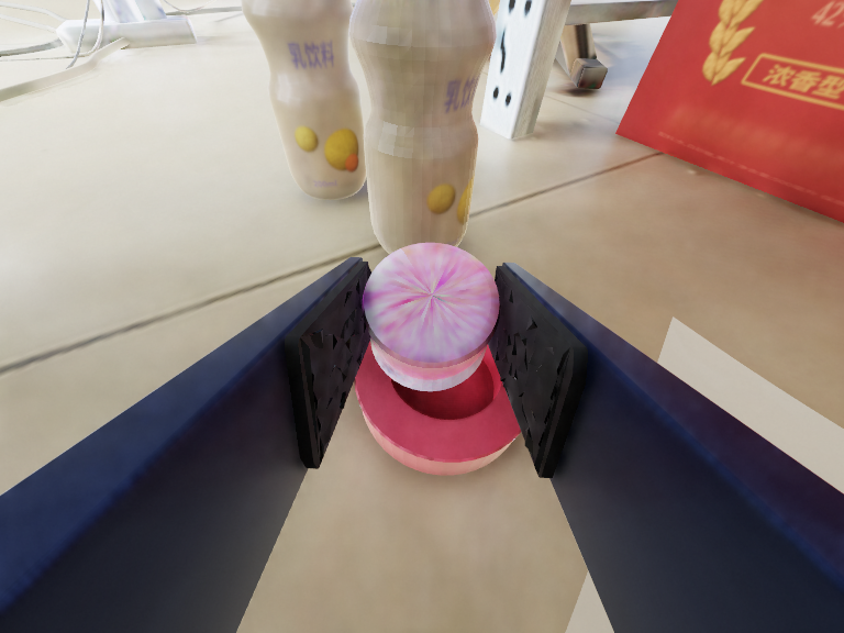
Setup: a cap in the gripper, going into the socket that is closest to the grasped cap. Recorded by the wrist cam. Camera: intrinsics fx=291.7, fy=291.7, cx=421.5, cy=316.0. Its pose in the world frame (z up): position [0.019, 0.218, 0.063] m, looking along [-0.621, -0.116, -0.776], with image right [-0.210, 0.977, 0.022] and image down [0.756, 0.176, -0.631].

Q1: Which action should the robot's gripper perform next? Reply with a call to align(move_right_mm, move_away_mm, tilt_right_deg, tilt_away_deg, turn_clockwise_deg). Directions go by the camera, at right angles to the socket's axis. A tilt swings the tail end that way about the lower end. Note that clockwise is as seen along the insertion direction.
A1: align(6.9, -1.9, -1, 14, 0)
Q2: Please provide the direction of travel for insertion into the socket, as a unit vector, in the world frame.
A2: [0.00, 0.00, -1.00]
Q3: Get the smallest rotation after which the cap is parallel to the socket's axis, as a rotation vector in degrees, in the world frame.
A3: [2, -14, 0]
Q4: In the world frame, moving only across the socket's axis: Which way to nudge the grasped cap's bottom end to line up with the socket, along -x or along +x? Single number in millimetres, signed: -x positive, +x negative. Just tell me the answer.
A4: -1.3
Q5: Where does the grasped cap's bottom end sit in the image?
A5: x=429, y=332
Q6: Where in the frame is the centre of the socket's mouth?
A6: x=445, y=363
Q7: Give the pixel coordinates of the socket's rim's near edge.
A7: x=440, y=419
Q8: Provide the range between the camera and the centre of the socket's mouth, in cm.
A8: 10.8 cm
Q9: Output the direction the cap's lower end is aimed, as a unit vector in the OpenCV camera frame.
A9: [-0.01, 0.42, 0.91]
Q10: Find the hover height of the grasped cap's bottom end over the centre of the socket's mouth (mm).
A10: 15.4 mm
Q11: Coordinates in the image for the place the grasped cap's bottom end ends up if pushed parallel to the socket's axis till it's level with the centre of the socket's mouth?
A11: x=427, y=356
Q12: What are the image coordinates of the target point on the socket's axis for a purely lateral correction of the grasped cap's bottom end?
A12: x=449, y=339
